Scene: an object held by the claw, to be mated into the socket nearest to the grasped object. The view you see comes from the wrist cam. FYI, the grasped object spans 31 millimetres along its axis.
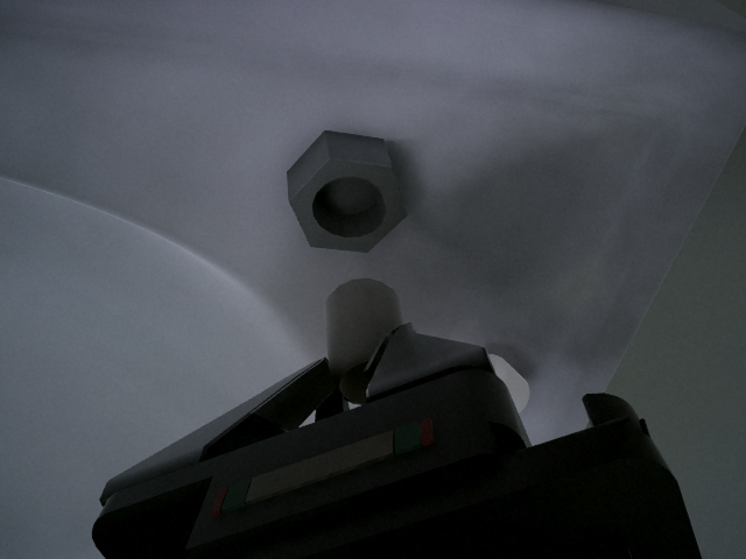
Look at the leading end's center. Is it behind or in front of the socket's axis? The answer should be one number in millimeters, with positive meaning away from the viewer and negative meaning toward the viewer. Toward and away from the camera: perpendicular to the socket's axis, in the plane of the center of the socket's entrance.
12.2
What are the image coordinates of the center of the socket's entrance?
[349, 208]
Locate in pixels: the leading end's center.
[362, 304]
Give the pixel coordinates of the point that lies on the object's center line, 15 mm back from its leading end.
[369, 339]
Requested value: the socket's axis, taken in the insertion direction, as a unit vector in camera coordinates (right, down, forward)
[-0.13, -0.64, 0.75]
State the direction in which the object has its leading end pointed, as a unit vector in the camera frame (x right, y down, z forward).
[-0.13, -0.65, 0.74]
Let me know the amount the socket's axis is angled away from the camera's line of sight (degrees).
34
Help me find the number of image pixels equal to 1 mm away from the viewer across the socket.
2.5
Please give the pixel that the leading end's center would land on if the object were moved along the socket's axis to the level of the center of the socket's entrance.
[351, 237]
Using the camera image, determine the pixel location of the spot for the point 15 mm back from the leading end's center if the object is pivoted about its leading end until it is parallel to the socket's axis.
[369, 338]
